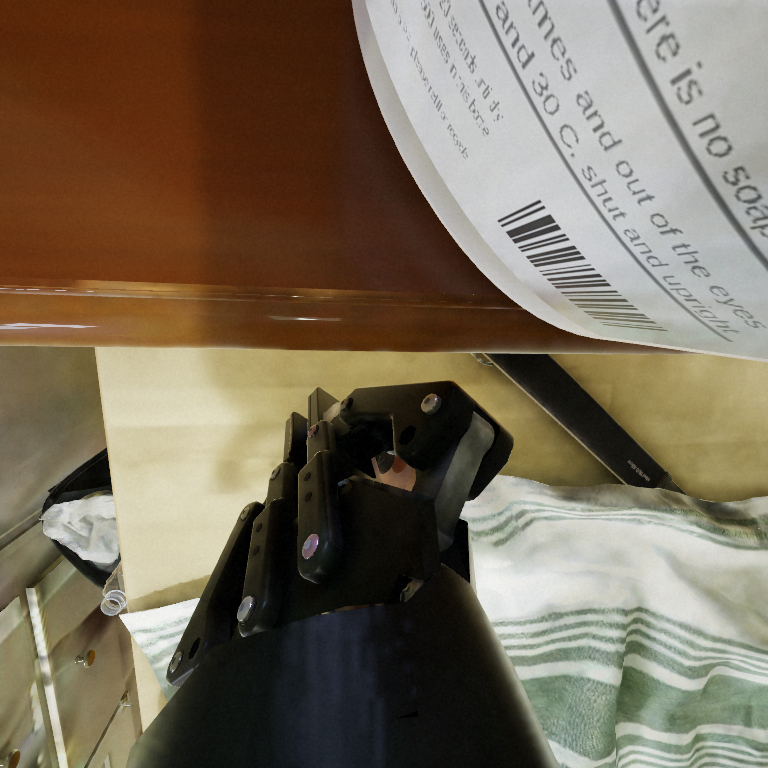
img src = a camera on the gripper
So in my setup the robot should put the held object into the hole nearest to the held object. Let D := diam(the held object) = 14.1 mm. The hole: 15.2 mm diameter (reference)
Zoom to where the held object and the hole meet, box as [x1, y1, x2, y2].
[340, 420, 440, 520]
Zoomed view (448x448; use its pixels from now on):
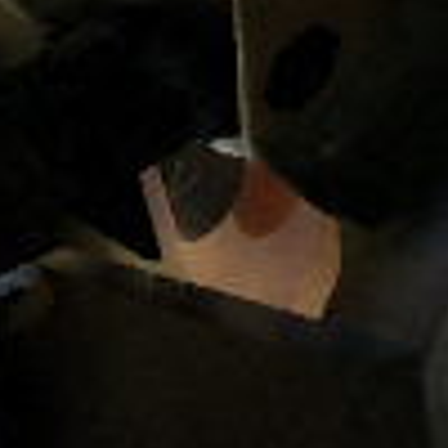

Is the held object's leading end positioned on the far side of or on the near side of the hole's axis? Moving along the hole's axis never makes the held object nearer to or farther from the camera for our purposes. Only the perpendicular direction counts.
far side

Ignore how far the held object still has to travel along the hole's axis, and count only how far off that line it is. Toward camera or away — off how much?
3.6 mm away from the camera.

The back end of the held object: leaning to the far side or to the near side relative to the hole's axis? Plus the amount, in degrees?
0°

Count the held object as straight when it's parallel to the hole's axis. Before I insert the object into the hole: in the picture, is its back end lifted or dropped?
Lifted

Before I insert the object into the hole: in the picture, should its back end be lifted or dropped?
Dropped

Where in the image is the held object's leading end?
(216, 197)

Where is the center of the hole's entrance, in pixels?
(269, 176)

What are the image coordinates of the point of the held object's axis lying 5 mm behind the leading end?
(186, 177)

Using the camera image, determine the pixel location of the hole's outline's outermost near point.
(303, 187)

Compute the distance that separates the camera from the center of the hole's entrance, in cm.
21.3 cm

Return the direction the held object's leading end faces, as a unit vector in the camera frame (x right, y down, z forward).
[0.73, 0.55, 0.41]

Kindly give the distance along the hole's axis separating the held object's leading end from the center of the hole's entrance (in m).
0.0039

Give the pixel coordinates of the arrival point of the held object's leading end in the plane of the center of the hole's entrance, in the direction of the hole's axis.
(242, 205)

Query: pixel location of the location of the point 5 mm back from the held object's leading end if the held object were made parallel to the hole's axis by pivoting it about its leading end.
(183, 185)
